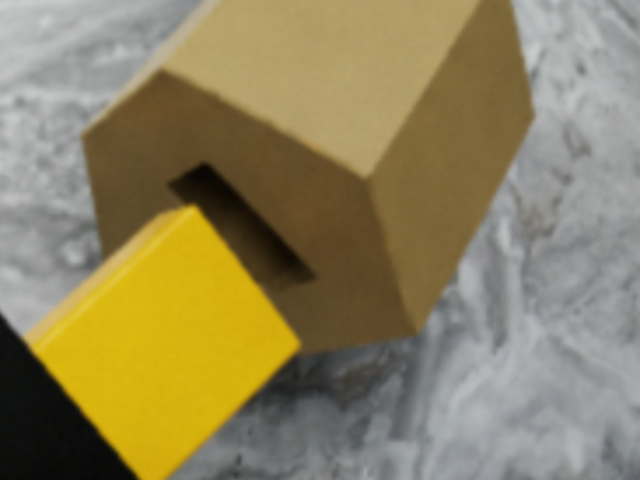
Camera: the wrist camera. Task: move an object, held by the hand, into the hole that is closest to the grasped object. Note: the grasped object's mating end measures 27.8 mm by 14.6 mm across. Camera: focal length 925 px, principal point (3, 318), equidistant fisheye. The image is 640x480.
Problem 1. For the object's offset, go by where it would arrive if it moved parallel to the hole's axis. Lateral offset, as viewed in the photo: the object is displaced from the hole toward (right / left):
Right

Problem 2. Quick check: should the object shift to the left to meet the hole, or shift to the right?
It should shift to the left.

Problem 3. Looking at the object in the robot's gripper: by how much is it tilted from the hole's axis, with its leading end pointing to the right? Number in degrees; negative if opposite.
9

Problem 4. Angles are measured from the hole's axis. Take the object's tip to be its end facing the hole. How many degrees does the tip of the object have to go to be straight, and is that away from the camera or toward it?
7°, away from the camera

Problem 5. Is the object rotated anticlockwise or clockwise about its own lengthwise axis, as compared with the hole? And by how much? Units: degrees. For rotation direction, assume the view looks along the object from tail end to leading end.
Clockwise, 1 degree

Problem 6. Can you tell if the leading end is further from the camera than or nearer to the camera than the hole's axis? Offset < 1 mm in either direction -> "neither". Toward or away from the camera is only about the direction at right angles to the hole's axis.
Nearer

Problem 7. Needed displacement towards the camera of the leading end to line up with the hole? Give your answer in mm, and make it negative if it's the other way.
-16.2

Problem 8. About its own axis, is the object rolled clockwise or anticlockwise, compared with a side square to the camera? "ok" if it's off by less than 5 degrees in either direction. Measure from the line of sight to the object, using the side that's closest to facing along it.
Clockwise

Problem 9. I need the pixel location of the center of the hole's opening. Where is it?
(241, 230)

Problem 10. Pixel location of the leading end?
(231, 277)

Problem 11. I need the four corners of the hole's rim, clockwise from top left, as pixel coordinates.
(165, 184), (206, 160), (319, 279), (271, 293)

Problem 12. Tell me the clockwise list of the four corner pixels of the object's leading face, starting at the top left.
(159, 212), (194, 201), (305, 345), (262, 343)

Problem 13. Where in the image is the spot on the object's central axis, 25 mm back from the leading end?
(115, 386)

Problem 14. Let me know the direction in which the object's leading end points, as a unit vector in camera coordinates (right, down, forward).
[0.74, -0.66, 0.14]

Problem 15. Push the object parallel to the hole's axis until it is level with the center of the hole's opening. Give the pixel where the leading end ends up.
(286, 202)

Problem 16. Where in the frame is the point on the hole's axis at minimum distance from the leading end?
(188, 299)
